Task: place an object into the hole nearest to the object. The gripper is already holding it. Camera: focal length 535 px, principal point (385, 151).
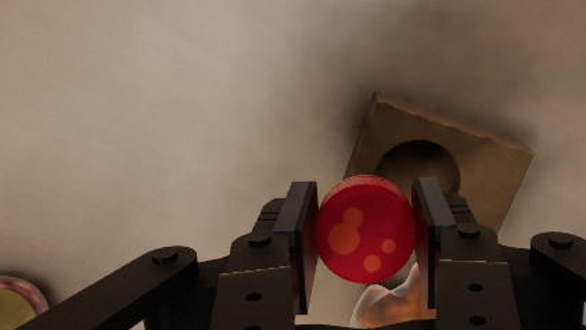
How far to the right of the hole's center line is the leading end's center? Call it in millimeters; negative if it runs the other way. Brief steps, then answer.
Leading end at (365, 222), hole at (416, 182)
Gap along the axis ≈ 30.2 mm
Pushed straight in, it lands at (361, 185)
Its miss has a component of 54.1 px left
Scale that way ≈ 2.76 px/mm
Offset = 54.1 / 2.76 = 19.6 mm
So: -19.6
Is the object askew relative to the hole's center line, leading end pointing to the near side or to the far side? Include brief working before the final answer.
If it were straight, the object would be seen about 26° from end-on
It's seen about 14° from end-on
Its tail end leans 26 - 14 = 12° to the near side, so its leading end points to the far side
So: Far side
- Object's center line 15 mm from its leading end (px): (366, 234)
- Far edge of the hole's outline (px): (425, 221)
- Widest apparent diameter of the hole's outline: 89 px
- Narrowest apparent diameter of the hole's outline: 82 px
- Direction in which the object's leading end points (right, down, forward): [-0.05, -0.11, 0.99]
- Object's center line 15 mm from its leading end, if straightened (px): (367, 245)
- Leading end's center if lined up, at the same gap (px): (429, 218)
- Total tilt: 12°
